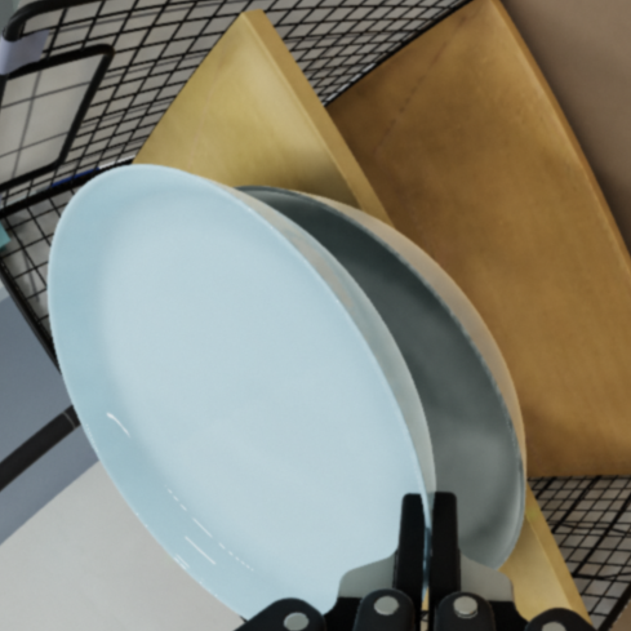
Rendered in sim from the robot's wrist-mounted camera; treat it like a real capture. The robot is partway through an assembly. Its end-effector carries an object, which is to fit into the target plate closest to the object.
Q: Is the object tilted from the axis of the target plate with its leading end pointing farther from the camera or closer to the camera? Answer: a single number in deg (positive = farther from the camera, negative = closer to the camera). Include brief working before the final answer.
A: Leading end at (242,410)
20 mm back along its center line: (200,438)
If it were straight, that would be at (199,443)
The difference has a component of 2.7 px closer to the camera
At about 1.03 px/mm, that's 2.7 / 1.03 = 2.6 mm
Its back end leans asin(2.6 / 20) = 7° that way, so its leading end points farther from the camera
Answer: 7
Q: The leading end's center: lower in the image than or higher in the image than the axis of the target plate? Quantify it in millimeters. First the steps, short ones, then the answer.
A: Leading end at (242,410), target plate at (313,413)
Gap along the axis ≈ 27.5 mm
Pushed straight in, it lands at (295,369)
Its miss has a component of 45.7 px up in the image
Scale that way ≈ 2.62 px/mm
Offset = 45.7 / 2.62 = 17.4 mm
Answer: 17.4 mm higher
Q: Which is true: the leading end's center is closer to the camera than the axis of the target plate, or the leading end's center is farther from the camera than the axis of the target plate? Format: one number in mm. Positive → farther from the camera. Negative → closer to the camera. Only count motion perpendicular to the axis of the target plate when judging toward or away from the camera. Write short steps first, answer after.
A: Leading end at (242,410), target plate at (313,413)
Gap along the axis ≈ 27.5 mm
Pushed straight in, it lands at (295,369)
Its miss has a component of 13.0 px closer to the camera
Scale that way ≈ 1.34 px/mm
Offset = 13.0 / 1.34 = 9.7 mm
Answer: -9.7
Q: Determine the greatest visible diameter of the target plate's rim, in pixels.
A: 464
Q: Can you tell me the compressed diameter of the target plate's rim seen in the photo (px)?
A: 252
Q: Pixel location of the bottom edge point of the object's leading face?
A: (372,588)
